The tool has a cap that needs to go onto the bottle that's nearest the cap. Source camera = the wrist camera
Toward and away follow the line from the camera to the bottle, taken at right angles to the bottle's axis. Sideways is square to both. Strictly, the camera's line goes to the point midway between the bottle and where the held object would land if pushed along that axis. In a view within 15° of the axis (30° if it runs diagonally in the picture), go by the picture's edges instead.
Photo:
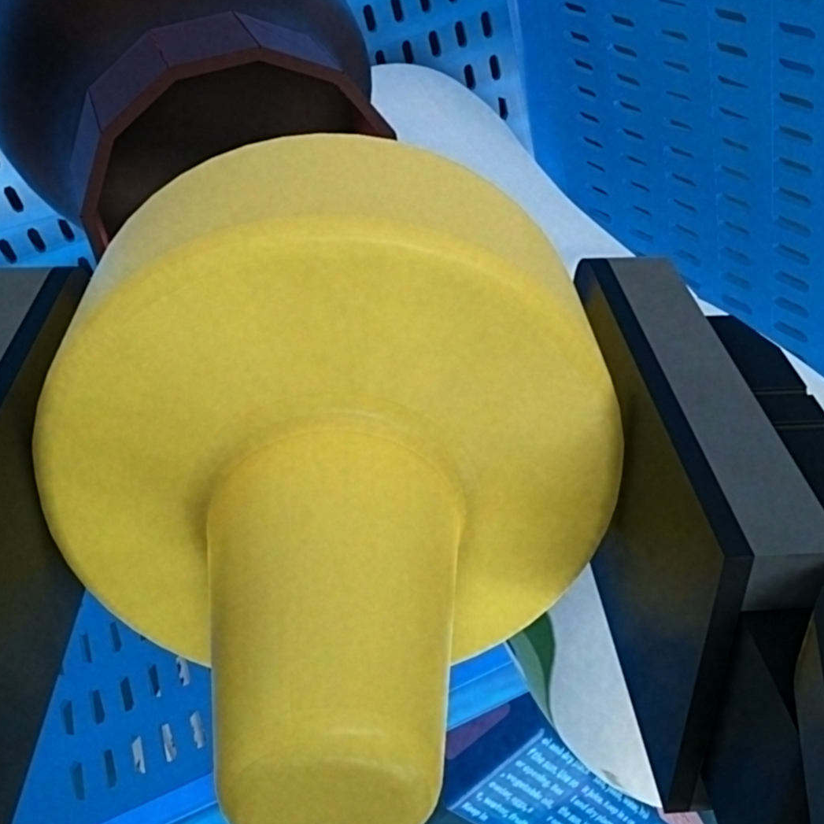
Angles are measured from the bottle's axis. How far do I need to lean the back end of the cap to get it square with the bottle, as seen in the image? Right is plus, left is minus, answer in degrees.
15°

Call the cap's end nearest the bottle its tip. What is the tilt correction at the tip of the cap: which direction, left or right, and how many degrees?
Left, 15°

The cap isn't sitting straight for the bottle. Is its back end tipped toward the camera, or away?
Toward

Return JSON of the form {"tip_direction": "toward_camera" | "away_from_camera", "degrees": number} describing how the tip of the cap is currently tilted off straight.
{"tip_direction": "away_from_camera", "degrees": 7}

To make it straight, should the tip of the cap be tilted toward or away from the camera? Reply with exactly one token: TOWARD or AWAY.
TOWARD
